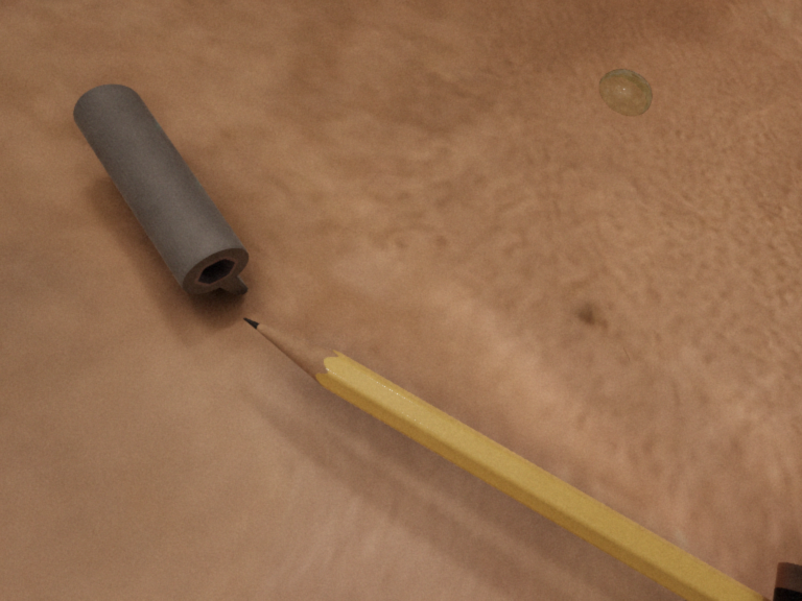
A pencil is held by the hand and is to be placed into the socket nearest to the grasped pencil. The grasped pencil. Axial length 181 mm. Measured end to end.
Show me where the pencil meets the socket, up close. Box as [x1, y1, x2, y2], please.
[120, 180, 450, 510]
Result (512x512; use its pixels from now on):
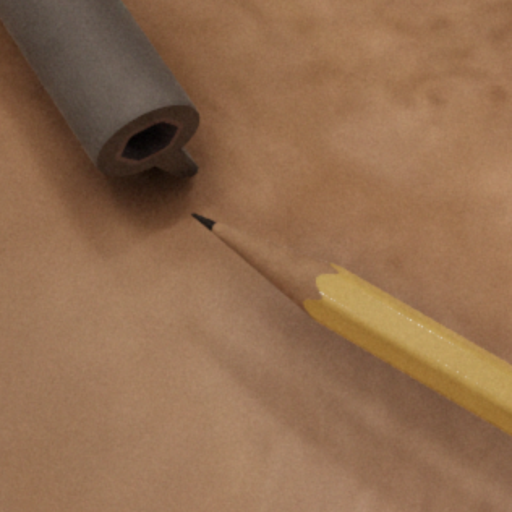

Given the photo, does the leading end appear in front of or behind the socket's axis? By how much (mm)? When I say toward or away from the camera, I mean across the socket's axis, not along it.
4.4 mm in front

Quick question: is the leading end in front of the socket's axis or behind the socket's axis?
in front

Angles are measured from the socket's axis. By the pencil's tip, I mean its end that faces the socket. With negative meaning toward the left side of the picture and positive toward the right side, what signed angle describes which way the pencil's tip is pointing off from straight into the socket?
-24°

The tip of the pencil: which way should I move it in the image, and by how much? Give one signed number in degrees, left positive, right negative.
-24°
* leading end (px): x=191, y=213
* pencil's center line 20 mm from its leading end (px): x=324, y=291
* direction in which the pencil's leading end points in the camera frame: [-0.87, -0.48, 0.11]
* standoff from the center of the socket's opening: 13.9 mm
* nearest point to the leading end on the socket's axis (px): x=203, y=220
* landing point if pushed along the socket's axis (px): x=136, y=131
